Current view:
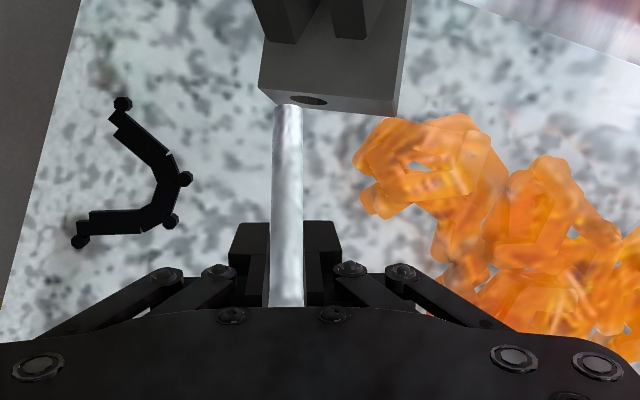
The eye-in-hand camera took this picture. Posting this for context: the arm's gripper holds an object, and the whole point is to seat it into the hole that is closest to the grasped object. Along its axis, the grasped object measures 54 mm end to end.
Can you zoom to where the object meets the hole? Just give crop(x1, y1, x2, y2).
crop(200, 40, 400, 240)
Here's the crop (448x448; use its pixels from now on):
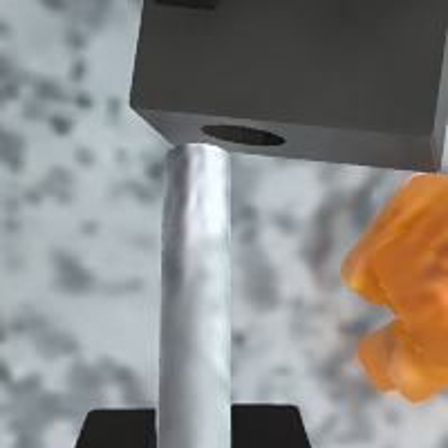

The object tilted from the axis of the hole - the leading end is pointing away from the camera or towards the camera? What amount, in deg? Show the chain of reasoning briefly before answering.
If it were straight, the object would be seen about 80° from end-on
It's seen about 63° from end-on
Its tail end leans 80 - 63 = 17° towards the camera, so its leading end points away from the camera
Answer: away, 17°

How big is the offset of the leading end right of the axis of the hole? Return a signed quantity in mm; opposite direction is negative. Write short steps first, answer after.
Leading end at (197, 158), hole at (243, 135)
Gap along the axis ≈ 3.5 mm
Pushed straight in, it lands at (201, 130)
Its miss has a component of 42.1 px left
Scale that way ≈ 8.43 px/mm
Offset = 42.1 / 8.43 = 5.0 mm
Answer: -5.0

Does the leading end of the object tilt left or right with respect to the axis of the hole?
left

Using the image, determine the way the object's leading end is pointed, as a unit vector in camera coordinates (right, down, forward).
[-0.01, -0.95, 0.30]

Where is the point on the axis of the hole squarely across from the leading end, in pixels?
(239, 164)

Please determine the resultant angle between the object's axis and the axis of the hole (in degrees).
18°
